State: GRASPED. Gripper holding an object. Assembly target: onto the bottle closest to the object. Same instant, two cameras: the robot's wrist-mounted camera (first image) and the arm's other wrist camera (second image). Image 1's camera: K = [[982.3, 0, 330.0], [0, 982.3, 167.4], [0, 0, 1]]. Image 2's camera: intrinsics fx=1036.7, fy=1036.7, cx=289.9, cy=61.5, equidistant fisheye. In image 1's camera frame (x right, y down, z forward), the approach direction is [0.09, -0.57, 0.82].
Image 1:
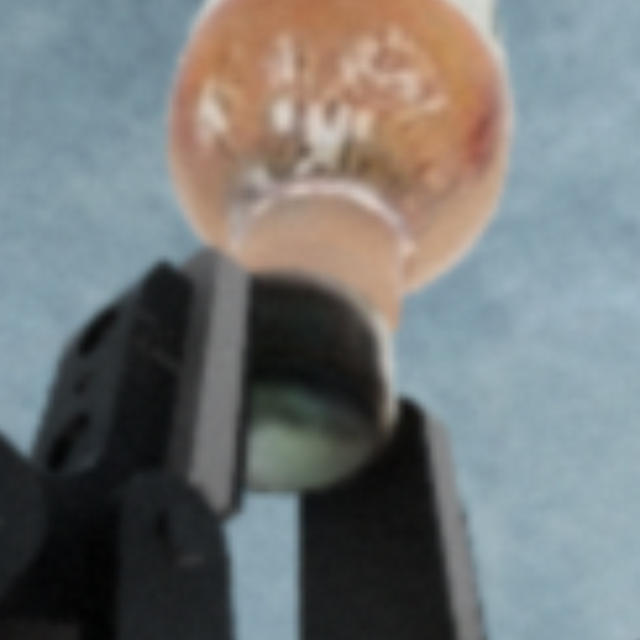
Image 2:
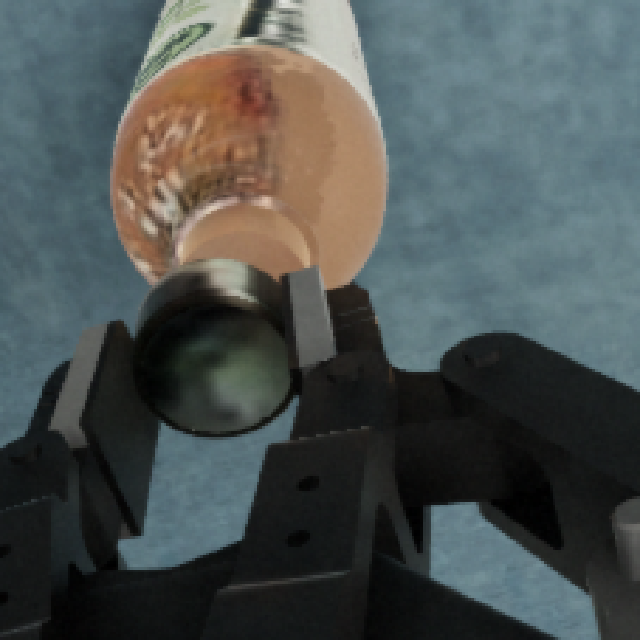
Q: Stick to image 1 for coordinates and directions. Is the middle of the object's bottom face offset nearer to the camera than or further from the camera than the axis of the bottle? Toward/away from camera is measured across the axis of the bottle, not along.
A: nearer
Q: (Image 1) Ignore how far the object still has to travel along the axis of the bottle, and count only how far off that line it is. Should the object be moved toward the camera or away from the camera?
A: away from the camera
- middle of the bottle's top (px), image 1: [312, 307]
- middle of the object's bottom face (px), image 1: [283, 345]
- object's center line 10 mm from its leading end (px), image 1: [279, 402]
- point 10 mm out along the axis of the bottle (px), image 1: [305, 355]
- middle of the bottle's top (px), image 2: [242, 292]
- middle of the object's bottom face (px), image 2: [218, 330]
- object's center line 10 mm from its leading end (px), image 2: [218, 359]
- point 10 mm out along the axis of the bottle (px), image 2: [241, 320]
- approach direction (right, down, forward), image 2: [-0.01, -0.31, 0.95]
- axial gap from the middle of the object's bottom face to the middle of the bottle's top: 12 mm
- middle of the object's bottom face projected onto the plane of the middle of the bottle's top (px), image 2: [220, 298]
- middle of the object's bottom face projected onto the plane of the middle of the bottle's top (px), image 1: [292, 290]
